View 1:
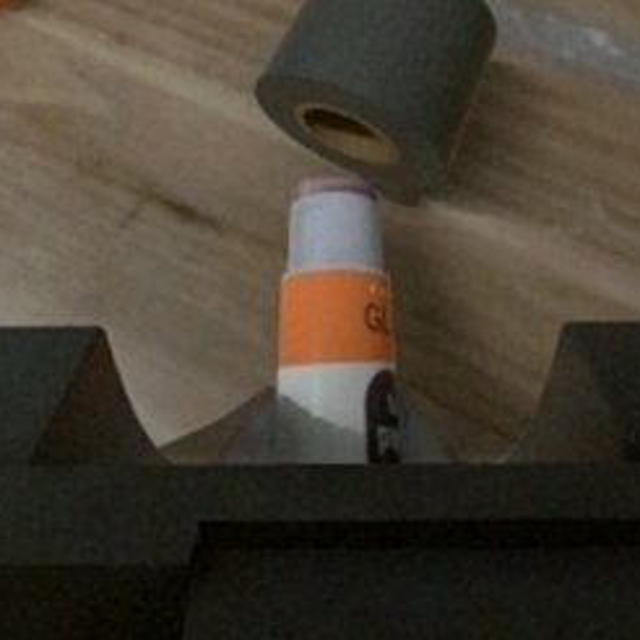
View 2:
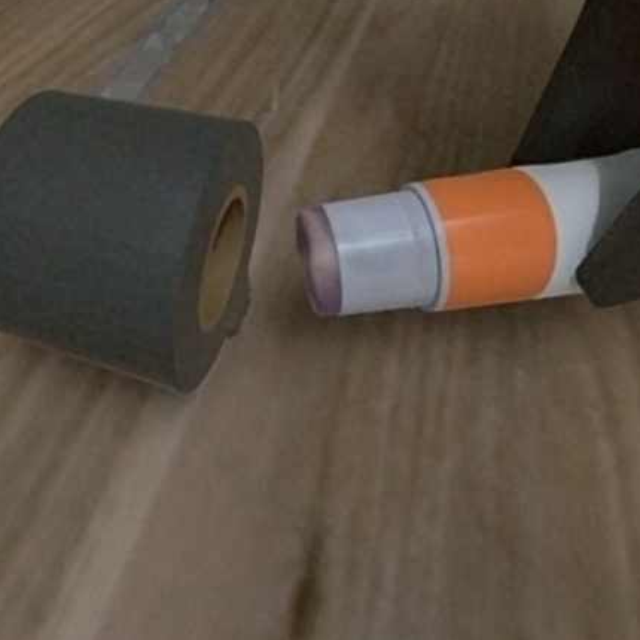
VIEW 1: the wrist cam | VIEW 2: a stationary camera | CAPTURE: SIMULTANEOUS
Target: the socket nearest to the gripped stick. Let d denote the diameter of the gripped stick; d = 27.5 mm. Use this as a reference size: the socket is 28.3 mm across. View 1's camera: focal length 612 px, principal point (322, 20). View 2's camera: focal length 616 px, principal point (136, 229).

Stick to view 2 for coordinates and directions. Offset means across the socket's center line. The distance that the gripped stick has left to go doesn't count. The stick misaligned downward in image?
No
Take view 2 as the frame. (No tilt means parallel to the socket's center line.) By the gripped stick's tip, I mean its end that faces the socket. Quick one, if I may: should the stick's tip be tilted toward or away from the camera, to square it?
Away
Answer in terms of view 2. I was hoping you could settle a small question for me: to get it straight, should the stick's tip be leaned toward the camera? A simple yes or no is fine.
No
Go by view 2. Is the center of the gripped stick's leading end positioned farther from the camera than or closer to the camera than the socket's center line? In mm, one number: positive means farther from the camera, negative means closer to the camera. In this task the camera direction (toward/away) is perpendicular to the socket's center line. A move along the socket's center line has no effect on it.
1.9
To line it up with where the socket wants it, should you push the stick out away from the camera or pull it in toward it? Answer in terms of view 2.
Pull in
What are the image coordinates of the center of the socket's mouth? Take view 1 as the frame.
(345, 135)
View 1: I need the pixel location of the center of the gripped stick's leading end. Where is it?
(333, 188)
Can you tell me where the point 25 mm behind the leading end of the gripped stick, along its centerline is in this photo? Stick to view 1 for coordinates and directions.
(335, 282)
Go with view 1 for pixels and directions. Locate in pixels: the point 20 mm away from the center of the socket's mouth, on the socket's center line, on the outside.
(316, 196)
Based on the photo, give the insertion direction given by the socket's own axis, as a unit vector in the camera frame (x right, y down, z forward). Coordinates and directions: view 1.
[0.42, -0.77, 0.48]
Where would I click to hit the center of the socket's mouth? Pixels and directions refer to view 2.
(224, 258)
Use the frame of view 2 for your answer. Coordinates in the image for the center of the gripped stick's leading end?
(301, 263)
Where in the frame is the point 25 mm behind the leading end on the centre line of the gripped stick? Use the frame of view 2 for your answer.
(420, 246)
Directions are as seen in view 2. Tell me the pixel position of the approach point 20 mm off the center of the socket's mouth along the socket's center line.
(315, 281)
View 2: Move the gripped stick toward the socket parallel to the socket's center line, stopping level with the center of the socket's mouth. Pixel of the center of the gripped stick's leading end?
(229, 246)
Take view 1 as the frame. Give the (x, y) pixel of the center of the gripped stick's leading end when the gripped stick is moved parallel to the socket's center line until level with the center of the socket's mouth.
(356, 139)
